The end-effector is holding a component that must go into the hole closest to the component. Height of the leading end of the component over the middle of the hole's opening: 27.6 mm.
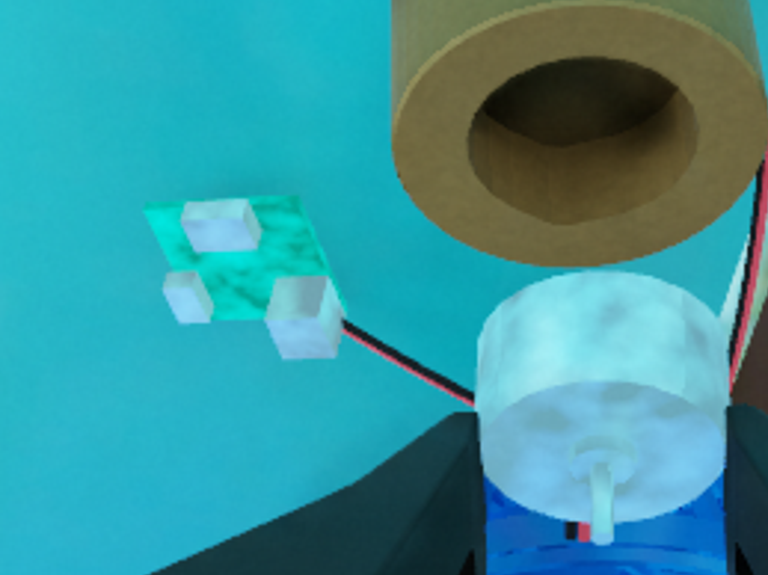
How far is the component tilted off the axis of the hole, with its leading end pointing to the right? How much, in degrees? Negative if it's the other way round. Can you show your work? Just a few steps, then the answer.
Leading end at x=602, y=351
20 mm back along its center line: x=602, y=528
If it were straight, that would be at x=619, y=526
The difference has a component of 16.9 px to the left
At about 11.17 px/mm, that's 16.9 / 11.17 = 1.5 mm
Its tail end leans asin(1.5 / 20) = 4° that way, so its leading end points to the right
=> 4

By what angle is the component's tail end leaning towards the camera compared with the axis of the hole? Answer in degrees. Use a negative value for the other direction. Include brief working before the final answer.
Leading end at x=602, y=351
20 mm back along its center line: x=602, y=528
If it were straight, that would be at x=619, y=526
The difference has a component of 1.8 px further from the camera
At about 6.42 px/mm, that's 1.8 / 6.42 = 0.3 mm
Its tail end leans asin(0.3 / 20) = 1° that way, so its leading end points nearer to the camera
=> -1

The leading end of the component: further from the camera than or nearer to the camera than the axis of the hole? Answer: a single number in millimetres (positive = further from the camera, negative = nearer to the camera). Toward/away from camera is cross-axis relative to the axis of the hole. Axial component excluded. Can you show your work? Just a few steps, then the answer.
Leading end at x=602, y=351, hole at x=582, y=144
Gap along the axis ≈ 27.6 mm
Pushed straight in, it lands at x=583, y=146
Its miss has a component of 2.2 px further from the camera
Scale that way ≈ 6.61 px/mm
Offset = 2.2 / 6.61 = 0.3 mm
=> 0.3

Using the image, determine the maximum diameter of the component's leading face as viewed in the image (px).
248 px

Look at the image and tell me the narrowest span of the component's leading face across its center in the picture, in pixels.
154 px

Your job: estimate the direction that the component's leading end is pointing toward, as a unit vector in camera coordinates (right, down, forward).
[0.00, -0.70, 0.72]
